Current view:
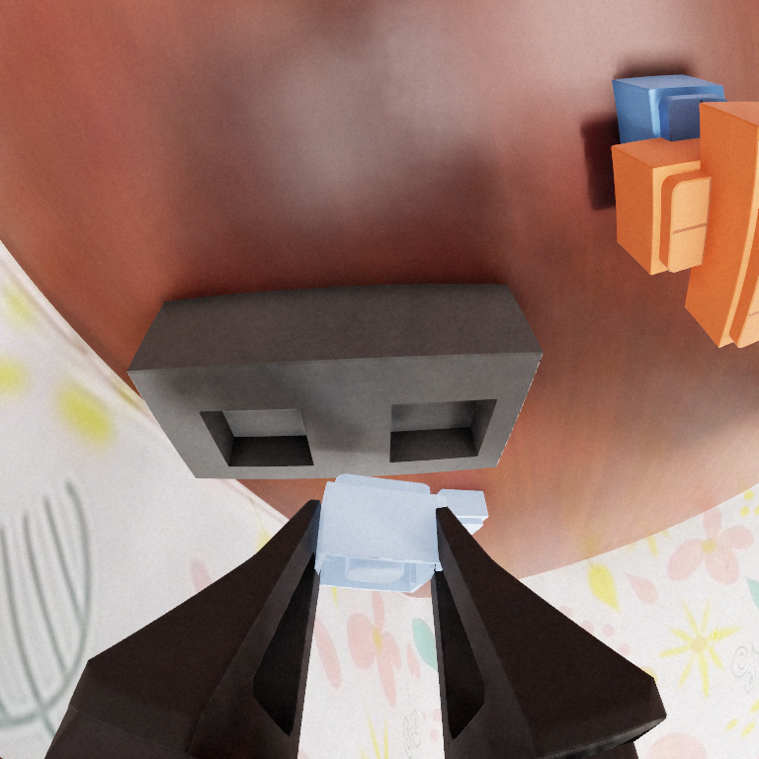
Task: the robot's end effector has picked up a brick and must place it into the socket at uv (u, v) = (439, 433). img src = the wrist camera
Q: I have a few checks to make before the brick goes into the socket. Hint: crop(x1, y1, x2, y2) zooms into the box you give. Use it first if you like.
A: crop(150, 310, 540, 700)
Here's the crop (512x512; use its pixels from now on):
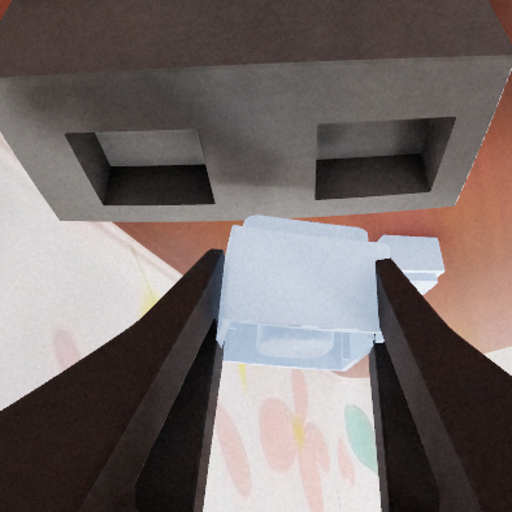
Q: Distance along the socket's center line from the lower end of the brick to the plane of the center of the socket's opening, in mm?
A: 25.0 mm
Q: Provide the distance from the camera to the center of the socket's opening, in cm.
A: 13.5 cm
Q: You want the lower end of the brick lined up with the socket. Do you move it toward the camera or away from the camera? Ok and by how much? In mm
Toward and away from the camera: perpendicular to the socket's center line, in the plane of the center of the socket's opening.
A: away, 6.2 mm
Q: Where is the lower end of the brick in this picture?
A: (296, 248)
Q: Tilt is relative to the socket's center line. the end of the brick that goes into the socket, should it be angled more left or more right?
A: left
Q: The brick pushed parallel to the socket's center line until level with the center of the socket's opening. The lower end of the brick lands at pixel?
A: (291, 159)
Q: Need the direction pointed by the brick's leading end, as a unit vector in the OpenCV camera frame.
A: [0.02, -0.71, 0.71]
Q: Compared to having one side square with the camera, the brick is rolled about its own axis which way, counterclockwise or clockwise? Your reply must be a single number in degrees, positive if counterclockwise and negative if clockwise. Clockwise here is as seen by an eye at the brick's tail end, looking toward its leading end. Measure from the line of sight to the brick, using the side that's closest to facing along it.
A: -12
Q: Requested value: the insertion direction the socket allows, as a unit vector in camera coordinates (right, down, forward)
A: [-0.06, -0.72, 0.69]
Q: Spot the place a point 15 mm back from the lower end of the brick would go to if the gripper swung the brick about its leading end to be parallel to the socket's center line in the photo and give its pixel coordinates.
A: (300, 310)
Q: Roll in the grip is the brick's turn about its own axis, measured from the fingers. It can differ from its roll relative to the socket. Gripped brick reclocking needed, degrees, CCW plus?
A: +13°
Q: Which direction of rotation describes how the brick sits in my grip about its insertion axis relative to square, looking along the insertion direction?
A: Clockwise
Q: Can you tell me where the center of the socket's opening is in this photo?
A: (380, 162)
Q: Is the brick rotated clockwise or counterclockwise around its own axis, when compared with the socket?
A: clockwise
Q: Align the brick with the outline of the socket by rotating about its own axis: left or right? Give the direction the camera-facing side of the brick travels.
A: left
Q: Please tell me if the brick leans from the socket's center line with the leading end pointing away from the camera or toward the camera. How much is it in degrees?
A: away, 2°
